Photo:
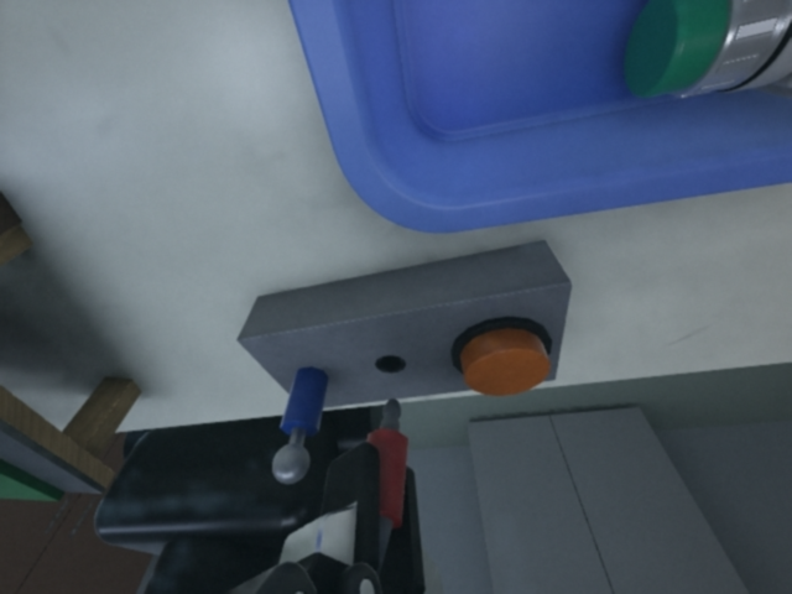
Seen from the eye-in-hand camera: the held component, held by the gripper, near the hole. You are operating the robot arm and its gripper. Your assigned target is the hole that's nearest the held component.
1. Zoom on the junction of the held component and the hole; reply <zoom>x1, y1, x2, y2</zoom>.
<zoom>310, 310, 480, 480</zoom>
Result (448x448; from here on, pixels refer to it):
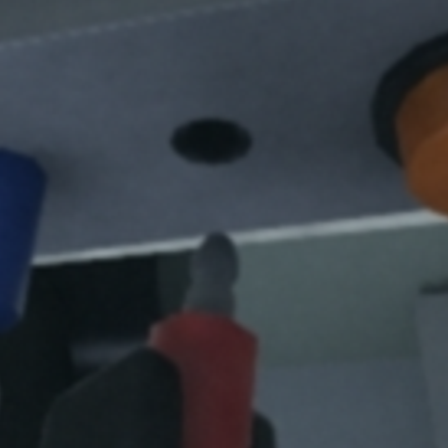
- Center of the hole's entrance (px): (211, 142)
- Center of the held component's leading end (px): (218, 240)
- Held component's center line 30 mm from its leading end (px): (194, 423)
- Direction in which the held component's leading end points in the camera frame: [0.11, -0.58, 0.81]
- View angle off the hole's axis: 55.8°
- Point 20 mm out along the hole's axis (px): (208, 242)
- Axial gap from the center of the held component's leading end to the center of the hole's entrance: 19.3 mm
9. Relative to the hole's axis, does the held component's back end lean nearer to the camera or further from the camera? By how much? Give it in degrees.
Nearer, 7.7°
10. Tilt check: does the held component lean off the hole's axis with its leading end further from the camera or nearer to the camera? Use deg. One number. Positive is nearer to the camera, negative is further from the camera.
-7.7
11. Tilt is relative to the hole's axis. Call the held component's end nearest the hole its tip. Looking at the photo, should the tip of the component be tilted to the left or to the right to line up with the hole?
To the left.
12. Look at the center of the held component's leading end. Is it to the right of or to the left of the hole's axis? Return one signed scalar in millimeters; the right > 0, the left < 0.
1.7
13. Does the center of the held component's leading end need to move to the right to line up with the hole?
No
